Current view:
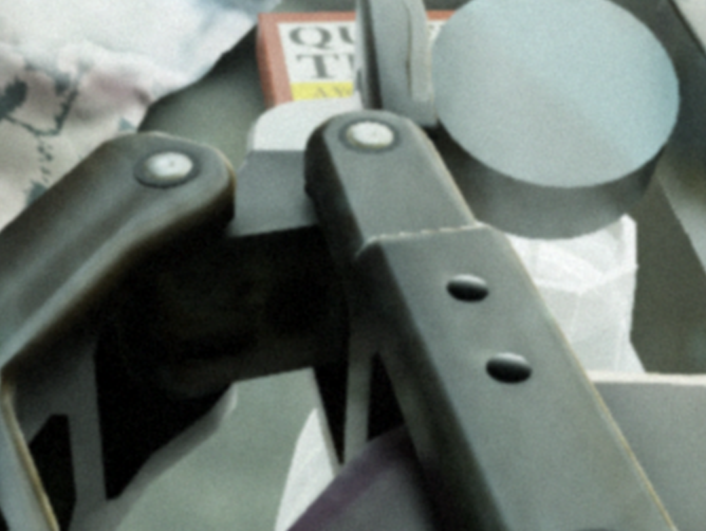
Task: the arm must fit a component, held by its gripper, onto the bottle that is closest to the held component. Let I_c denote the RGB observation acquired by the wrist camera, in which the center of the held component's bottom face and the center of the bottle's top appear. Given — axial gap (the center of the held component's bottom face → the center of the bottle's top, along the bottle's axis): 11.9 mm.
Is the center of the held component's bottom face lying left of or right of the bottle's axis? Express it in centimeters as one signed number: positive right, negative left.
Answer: -0.3
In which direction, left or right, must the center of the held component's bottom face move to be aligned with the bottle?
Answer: right
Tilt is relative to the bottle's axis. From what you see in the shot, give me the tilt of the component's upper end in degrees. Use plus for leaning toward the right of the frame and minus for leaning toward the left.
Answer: 3°
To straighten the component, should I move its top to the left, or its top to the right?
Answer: Top to the left
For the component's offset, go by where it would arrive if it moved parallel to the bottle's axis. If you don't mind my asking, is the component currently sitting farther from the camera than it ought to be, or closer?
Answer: farther
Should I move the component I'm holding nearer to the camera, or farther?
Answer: I should move it nearer.
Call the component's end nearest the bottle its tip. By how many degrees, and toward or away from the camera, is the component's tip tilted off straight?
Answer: 21 degrees, away from the camera.
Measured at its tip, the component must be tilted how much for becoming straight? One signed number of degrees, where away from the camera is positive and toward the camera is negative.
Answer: -21°
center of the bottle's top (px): [545, 228]
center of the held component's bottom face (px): [536, 136]
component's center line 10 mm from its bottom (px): [549, 89]
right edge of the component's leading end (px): [654, 165]
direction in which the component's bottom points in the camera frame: [-0.01, 0.59, 0.81]
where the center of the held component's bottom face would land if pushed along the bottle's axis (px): [520, 211]
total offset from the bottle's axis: 0.4 cm
